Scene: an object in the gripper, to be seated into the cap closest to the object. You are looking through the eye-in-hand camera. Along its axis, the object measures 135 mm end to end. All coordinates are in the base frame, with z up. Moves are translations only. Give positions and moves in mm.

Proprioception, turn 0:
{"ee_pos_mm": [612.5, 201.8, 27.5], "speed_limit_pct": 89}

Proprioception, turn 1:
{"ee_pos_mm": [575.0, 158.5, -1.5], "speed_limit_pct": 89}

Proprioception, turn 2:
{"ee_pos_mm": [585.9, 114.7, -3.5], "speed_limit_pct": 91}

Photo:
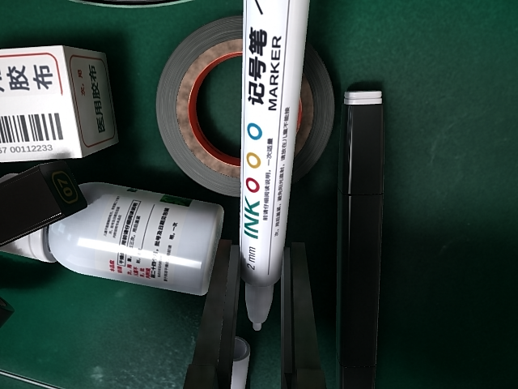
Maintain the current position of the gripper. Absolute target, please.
[585.9, 114.7, -3.5]
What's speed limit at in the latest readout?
91%
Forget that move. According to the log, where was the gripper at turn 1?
[575.0, 158.5, -1.5]
